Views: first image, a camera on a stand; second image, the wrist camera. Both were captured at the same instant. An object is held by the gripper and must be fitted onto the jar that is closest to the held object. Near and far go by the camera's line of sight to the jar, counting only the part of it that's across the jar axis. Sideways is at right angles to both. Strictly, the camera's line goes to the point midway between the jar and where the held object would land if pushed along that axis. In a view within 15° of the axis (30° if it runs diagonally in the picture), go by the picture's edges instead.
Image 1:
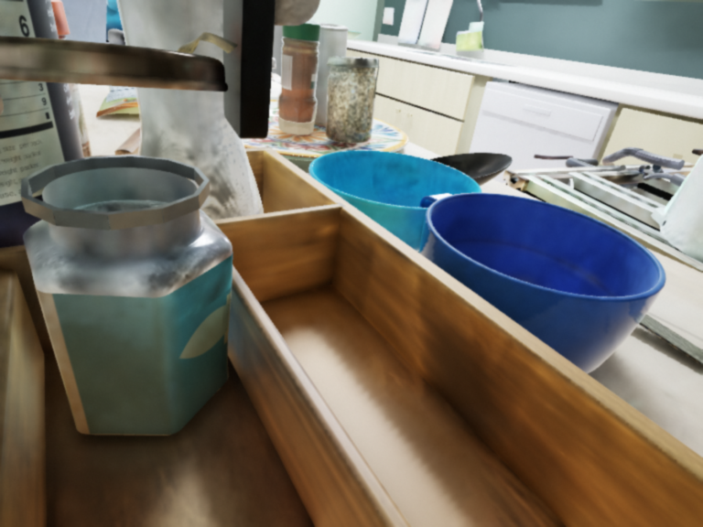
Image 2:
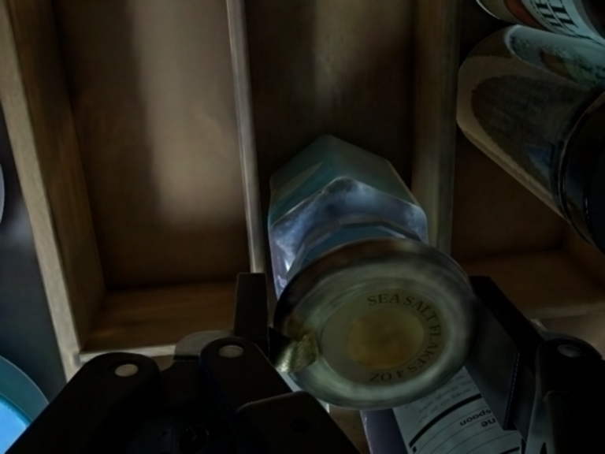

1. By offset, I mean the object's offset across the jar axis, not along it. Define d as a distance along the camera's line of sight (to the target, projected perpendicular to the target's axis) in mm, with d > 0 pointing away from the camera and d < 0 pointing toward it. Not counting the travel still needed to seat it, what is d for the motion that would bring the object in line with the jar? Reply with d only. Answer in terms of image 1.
5.0
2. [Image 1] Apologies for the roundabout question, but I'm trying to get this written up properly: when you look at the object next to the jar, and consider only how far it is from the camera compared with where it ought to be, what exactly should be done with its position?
Move it farther from the camera
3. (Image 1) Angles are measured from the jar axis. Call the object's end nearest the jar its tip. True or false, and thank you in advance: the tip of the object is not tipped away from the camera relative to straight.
True
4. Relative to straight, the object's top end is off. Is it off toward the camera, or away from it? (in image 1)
away
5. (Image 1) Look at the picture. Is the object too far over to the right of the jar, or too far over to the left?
right
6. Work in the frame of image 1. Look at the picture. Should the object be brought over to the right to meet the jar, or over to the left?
left
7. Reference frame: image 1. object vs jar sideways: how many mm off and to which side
1.8 mm, right
